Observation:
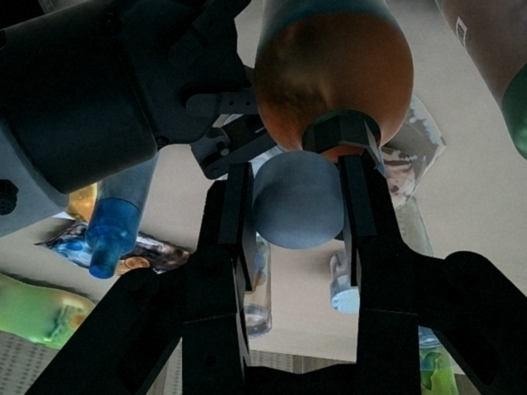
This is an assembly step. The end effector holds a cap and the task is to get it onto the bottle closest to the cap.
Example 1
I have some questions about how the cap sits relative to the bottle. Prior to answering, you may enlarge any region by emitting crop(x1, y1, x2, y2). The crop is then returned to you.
crop(170, 50, 440, 320)
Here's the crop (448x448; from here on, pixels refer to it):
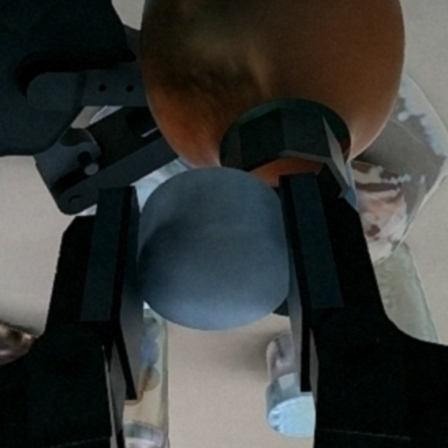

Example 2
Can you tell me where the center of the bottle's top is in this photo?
(289, 195)

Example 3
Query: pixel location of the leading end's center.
(212, 221)

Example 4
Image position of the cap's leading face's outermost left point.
(140, 229)

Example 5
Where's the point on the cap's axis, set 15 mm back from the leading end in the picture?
(214, 274)

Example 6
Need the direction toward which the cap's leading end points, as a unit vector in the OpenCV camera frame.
[0.03, -0.69, 0.72]

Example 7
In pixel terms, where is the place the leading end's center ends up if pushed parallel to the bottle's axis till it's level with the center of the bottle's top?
(211, 209)

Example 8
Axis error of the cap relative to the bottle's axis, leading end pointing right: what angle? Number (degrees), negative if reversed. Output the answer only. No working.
1

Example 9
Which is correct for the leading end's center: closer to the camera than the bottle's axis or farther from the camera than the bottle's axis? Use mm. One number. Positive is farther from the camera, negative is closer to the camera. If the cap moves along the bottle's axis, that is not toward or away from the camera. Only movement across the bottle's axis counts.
1.3

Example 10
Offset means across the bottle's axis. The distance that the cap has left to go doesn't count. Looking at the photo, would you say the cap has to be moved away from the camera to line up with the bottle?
No

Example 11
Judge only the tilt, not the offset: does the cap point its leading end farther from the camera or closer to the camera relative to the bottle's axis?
farther

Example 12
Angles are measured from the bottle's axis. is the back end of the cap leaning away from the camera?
no
